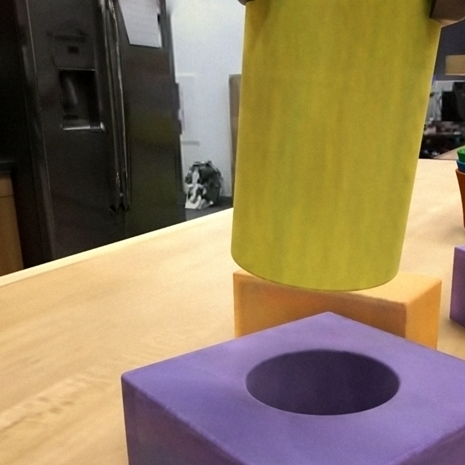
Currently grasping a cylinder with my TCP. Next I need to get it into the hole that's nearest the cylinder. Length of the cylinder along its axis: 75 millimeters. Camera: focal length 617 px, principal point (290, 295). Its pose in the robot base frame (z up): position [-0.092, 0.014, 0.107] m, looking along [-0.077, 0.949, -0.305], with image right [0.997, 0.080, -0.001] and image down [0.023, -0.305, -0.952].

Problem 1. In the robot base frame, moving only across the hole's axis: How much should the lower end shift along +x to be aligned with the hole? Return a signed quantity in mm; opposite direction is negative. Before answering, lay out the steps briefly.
Move right ≈ 2.2 mm, along [1.00, 0.03, 0.00]
Move farther from the camera ≈ 6.8 mm, along [-0.03, 1.00, 0.00]
x: 2.2 × 1.0 + 6.8 × -0.03 = 2.0 mm
Final answer: 2.0

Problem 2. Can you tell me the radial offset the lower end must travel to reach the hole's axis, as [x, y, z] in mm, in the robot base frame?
[1.9, 6.9, 0.0]

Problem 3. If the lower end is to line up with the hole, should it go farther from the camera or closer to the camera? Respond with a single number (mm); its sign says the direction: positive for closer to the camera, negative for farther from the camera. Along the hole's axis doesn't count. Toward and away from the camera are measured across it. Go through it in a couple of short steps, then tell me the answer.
Lower end at (314, 259), hole at (321, 378)
Gap along the axis ≈ 32.9 mm
Pushed straight in, it lands at (313, 390)
Its miss has a component of 12.1 px closer to the camera
Scale that way ≈ 1.77 px/mm
Offset = 12.1 / 1.77 = 6.8 mm
Final answer: -6.8

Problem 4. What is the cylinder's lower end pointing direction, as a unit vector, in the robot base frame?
[-0.10, 0.09, -0.99]

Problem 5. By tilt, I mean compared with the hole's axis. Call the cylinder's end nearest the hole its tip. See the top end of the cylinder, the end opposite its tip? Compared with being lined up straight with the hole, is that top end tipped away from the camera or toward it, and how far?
Toward the camera, 5 degrees.

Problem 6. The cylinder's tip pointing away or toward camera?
away

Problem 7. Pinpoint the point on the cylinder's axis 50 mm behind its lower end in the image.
(342, 21)

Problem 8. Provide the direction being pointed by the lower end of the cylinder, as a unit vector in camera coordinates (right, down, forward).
[-0.10, 0.91, 0.40]

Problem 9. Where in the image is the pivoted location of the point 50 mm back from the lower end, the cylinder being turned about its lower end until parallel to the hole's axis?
(317, 21)

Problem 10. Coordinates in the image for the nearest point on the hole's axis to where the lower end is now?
(323, 252)
